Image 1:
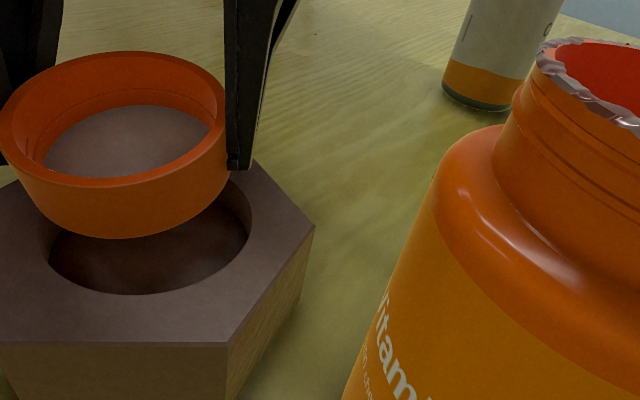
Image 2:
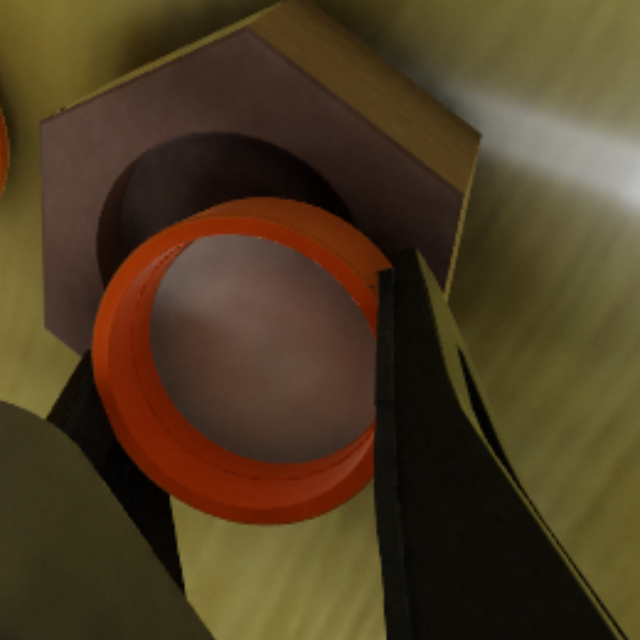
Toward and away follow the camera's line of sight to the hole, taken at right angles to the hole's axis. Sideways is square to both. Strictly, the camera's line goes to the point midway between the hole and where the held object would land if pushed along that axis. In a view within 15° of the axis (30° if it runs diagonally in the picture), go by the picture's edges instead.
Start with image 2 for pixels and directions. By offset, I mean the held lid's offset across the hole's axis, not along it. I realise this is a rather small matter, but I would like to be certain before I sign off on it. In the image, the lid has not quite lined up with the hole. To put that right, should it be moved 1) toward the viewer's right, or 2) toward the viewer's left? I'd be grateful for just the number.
2
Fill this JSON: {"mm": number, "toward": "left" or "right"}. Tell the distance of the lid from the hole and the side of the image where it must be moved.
{"mm": 13.2, "toward": "left"}
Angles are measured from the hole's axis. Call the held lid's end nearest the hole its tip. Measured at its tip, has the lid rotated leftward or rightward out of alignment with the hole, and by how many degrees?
Rightward, 6°
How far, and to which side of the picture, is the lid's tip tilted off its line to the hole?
6° to the right
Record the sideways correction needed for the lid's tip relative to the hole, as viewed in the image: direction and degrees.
Left, 6°
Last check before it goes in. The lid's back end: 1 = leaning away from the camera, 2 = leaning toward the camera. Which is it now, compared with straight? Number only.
2
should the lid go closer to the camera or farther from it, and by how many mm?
closer to the camera, 2.3 mm
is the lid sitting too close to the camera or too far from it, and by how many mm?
too far from the camera, 2.3 mm
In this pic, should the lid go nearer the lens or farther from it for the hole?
Nearer
